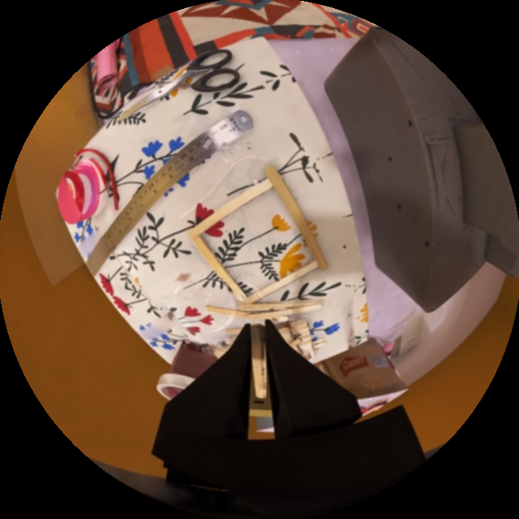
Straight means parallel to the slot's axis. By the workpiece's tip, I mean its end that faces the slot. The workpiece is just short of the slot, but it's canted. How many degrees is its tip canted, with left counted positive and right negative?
-7°

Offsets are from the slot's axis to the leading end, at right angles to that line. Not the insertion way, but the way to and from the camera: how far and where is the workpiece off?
5.7 mm too close to the camera

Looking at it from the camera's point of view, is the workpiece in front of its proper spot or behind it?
front

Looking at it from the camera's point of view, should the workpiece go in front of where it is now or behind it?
behind

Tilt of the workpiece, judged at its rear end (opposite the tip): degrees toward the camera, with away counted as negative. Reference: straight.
5°

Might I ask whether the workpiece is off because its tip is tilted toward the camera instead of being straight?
No
